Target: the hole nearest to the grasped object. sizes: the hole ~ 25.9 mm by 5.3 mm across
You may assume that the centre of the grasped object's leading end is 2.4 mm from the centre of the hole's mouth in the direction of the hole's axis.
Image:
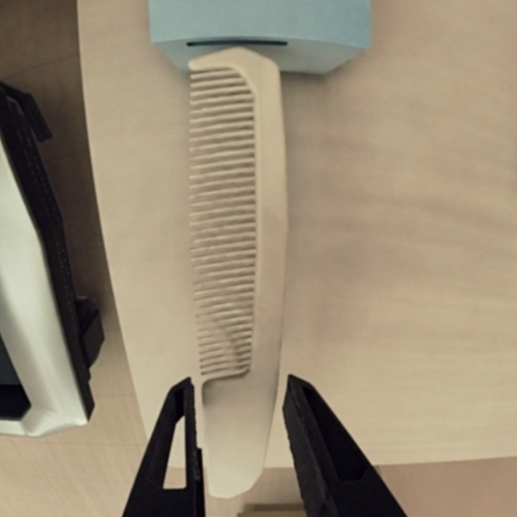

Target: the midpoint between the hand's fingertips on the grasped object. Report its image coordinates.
(239, 383)

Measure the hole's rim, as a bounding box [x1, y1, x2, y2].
[185, 41, 289, 46]

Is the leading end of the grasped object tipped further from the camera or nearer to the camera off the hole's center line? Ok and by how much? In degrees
5.0° further

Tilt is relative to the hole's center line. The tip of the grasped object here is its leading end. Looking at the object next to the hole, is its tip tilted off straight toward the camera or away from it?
Its tip is tilted off away from the camera.

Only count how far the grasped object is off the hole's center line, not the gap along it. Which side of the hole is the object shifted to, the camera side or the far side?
The camera side, 2.8 mm.

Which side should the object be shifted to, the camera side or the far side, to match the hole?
The far side, 2.8 mm.

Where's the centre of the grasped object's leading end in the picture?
(237, 47)

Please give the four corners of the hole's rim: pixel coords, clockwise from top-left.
(185, 42), (289, 41), (286, 46), (187, 46)

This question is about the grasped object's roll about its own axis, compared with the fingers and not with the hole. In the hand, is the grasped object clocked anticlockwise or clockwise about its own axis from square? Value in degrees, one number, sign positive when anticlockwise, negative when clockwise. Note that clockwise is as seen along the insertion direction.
-1.4

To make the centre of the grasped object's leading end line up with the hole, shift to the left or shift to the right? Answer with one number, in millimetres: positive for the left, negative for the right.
-0.1

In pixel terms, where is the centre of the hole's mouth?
(237, 42)

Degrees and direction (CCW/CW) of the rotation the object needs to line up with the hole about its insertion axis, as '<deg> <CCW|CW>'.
6.0 CCW

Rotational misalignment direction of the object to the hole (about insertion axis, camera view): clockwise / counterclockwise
clockwise

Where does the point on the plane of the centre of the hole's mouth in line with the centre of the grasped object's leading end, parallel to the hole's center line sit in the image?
(236, 39)
